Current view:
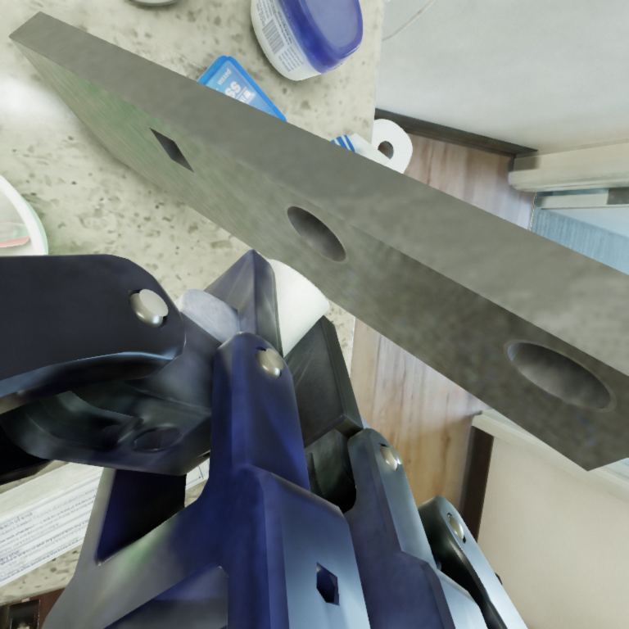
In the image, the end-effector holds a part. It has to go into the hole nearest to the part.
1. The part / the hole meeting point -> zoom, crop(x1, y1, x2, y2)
crop(240, 140, 450, 350)
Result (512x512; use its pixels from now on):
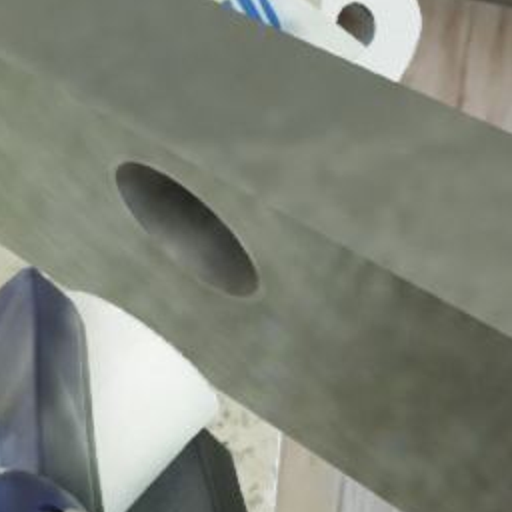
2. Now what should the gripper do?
Swing the part's tail end 4° to the left, pivoting on its leading end. Shift the part 0.48 cm to the left and 0.61 cm further from the camera. Then guide it straight in.
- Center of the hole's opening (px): (185, 232)
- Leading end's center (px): (143, 349)
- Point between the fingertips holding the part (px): (58, 420)
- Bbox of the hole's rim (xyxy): [115, 162, 257, 297]
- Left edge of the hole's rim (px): (116, 168)
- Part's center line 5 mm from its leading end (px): (113, 389)
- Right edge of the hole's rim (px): (253, 294)
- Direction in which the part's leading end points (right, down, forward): [0.59, -0.79, 0.18]
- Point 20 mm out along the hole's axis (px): (62, 368)
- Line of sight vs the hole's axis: 71°
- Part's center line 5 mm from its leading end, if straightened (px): (110, 386)
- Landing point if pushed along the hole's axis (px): (233, 248)
